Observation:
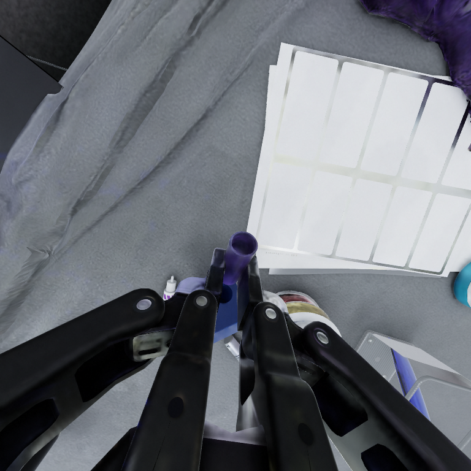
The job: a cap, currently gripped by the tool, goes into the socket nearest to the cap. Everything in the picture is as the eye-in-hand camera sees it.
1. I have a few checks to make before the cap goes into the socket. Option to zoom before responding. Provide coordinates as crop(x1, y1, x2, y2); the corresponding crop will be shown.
crop(190, 180, 320, 310)
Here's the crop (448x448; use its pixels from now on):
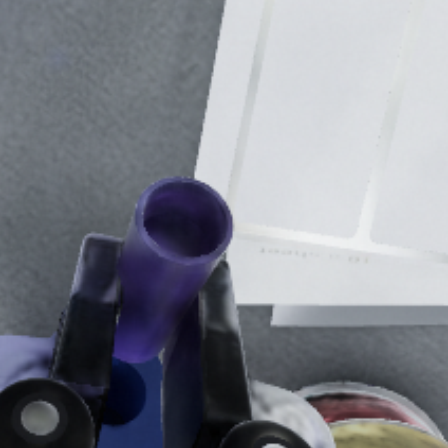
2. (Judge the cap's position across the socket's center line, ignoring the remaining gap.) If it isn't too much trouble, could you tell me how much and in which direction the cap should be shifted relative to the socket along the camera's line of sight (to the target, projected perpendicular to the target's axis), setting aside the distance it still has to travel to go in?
2.1 mm away from the camera
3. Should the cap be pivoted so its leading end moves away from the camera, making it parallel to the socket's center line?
no
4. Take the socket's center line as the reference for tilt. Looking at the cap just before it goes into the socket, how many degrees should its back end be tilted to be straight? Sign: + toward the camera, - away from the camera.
-11°
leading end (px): (133, 327)
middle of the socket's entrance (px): (112, 391)
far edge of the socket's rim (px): (122, 361)
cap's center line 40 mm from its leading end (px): (176, 235)
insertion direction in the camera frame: [-0.20, 0.68, 0.70]
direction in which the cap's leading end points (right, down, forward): [-0.19, 0.53, 0.83]
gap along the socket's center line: 0.0331 m
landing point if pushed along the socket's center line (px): (109, 398)
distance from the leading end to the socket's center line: 0.0021 m
